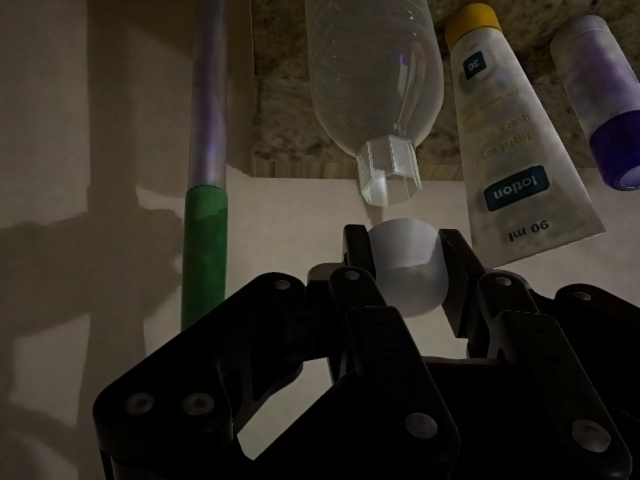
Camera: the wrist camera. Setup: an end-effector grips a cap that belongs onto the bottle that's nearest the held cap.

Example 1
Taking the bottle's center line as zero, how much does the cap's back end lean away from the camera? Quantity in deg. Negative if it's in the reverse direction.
-15
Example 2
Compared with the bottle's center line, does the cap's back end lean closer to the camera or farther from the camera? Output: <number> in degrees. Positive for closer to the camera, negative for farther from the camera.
15
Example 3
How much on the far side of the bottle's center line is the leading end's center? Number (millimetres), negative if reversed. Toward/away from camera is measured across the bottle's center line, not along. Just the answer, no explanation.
-1.8
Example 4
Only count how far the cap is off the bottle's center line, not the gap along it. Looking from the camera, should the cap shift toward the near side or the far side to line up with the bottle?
Far side
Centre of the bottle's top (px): (391, 190)
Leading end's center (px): (400, 247)
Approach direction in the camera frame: [-0.05, -0.86, 0.51]
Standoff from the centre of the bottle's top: 26.1 mm
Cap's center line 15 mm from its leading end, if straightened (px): (405, 286)
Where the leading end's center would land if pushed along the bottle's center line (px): (391, 188)
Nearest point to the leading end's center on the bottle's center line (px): (400, 250)
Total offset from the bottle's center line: 1.8 mm
